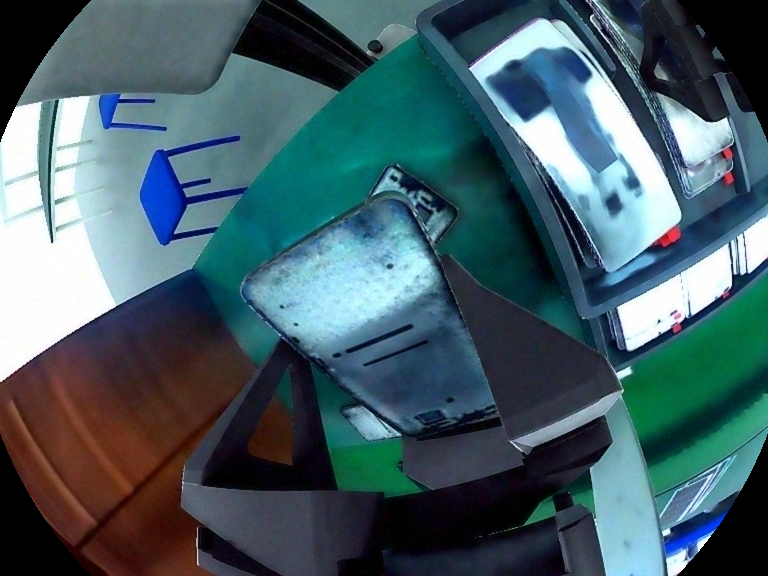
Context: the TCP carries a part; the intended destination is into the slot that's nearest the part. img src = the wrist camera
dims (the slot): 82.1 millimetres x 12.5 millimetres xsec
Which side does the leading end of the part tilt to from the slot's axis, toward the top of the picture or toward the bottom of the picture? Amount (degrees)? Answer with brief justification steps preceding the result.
Leading end at (457, 422)
50 mm back along its center line: (431, 393)
If it were straight, that would be at (423, 414)
The difference has a component of 23.2 px toward the top of the picture
At about 1.71 px/mm, that's 23.2 / 1.71 = 13.6 mm
Its tail end leans asin(13.6 / 50) = 16° that way, so its leading end points toward the bottom of the picture
Final answer: 16° down
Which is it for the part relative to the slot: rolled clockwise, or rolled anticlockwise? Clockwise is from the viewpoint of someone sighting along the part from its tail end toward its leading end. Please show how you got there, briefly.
Across its leading end, its midline runs from (413, 435) to (503, 406)
Matched to the slot, that would run from (413, 428) to (505, 412)
So it's rolled about 9° anticlockwise
Final answer: Anticlockwise
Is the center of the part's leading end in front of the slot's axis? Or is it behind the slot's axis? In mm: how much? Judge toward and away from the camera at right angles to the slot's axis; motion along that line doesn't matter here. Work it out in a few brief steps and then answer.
Leading end at (457, 422), slot at (464, 425)
Gap along the axis ≈ 8.3 mm
Pushed straight in, it lands at (461, 423)
Its miss has a component of 2.6 px away from the viewer
Scale that way ≈ 1.23 px/mm
Offset = 2.6 / 1.23 = 2.1 mm
Final answer: 2.1 mm behind
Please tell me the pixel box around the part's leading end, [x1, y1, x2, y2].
[413, 403, 504, 439]
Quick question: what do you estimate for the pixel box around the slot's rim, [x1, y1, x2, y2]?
[415, 404, 519, 441]
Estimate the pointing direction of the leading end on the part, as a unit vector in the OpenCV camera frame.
[0.49, 0.69, 0.53]
